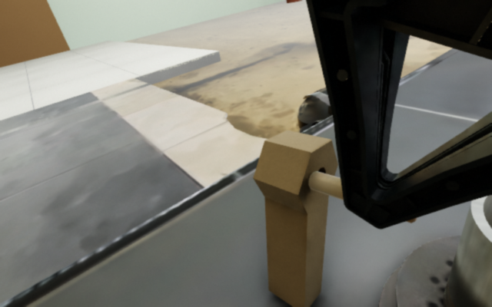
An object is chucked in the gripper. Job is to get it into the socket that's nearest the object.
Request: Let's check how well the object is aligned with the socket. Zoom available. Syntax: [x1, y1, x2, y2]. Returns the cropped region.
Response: [270, 120, 370, 220]
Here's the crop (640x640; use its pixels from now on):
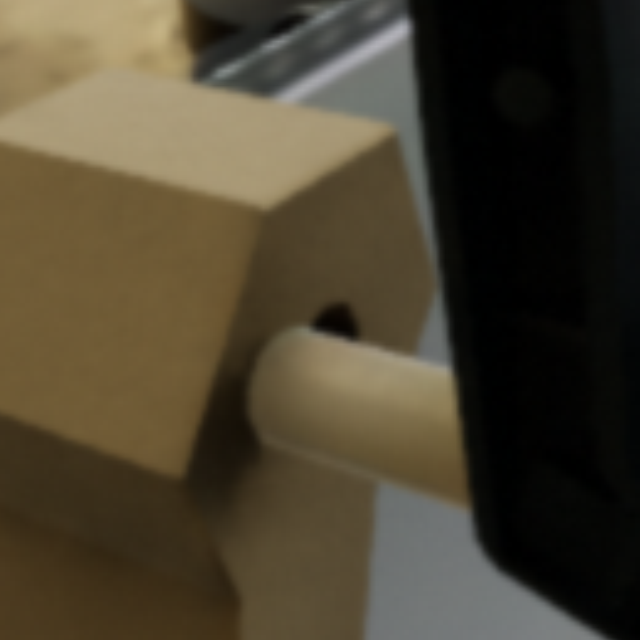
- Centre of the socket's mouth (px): x=322, y=372
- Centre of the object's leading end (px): x=272, y=382
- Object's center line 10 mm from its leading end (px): x=427, y=429
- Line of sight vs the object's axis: 64 degrees
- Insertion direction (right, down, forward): [-0.74, -0.23, 0.63]
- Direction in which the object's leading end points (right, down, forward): [-0.73, -0.21, 0.65]

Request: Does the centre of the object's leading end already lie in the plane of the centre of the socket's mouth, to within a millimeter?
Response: Yes
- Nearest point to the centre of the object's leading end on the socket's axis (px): x=330, y=374
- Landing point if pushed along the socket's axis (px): x=264, y=379

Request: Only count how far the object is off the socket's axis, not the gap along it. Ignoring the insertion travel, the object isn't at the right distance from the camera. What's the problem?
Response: It's too close to the camera.

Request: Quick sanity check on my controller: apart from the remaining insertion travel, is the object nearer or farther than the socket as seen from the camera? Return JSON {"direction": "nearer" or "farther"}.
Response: {"direction": "nearer"}

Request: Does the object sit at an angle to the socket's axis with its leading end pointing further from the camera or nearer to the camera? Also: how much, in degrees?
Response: Further, 1 degree

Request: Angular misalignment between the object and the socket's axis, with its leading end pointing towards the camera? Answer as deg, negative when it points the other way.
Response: -1
